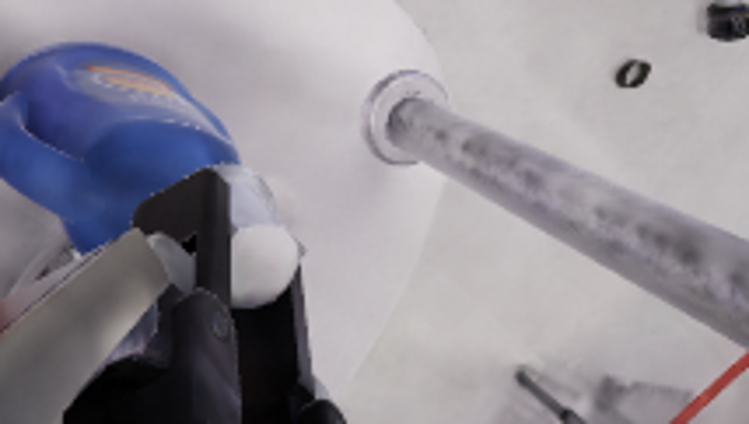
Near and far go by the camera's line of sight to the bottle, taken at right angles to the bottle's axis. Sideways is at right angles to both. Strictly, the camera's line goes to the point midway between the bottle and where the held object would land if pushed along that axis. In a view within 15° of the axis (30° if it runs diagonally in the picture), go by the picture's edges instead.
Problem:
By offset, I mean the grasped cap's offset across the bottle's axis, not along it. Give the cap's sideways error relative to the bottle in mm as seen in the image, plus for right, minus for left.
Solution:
+10.2 mm
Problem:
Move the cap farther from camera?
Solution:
Yes
